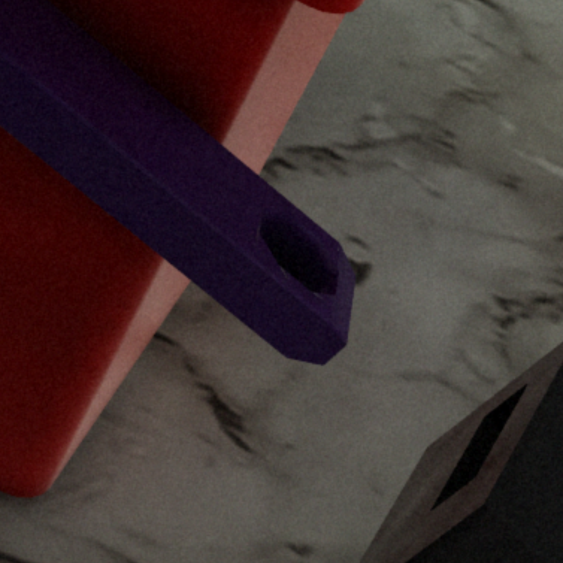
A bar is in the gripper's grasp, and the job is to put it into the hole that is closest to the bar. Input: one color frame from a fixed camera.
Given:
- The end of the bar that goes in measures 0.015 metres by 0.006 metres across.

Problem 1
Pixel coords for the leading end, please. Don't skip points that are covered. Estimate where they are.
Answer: (340, 322)
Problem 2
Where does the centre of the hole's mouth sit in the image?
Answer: (479, 446)
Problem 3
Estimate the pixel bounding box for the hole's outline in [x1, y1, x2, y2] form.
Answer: [429, 381, 529, 512]
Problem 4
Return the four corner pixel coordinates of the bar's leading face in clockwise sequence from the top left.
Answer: (329, 301), (361, 271), (352, 344), (319, 373)
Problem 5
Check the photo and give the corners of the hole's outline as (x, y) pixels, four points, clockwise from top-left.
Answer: (484, 416), (529, 381), (475, 477), (429, 512)
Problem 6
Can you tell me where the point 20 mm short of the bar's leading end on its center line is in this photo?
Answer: (183, 192)
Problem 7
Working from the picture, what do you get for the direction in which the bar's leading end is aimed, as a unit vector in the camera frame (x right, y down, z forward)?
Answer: [0.72, 0.59, 0.36]
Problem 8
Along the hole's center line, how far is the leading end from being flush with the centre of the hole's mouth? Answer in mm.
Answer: 19.2 mm
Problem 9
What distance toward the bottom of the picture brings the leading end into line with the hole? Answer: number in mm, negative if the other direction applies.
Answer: -0.4
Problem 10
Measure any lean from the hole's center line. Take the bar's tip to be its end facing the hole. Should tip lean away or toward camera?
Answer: toward
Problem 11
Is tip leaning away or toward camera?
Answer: away
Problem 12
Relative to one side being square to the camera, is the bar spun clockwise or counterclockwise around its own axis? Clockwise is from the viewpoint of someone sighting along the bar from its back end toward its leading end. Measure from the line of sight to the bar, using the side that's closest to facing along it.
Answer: clockwise
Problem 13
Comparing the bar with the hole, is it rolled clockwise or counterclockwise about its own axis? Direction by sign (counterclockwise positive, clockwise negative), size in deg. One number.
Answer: 15
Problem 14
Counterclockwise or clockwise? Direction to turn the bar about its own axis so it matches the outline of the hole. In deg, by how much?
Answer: 15° clockwise
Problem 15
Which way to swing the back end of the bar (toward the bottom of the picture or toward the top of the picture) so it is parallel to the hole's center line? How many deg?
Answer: 3° up
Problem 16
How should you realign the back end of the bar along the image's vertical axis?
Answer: Tilt it up
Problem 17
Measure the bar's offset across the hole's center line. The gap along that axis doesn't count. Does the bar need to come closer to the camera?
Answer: No.
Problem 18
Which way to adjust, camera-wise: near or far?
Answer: Far.
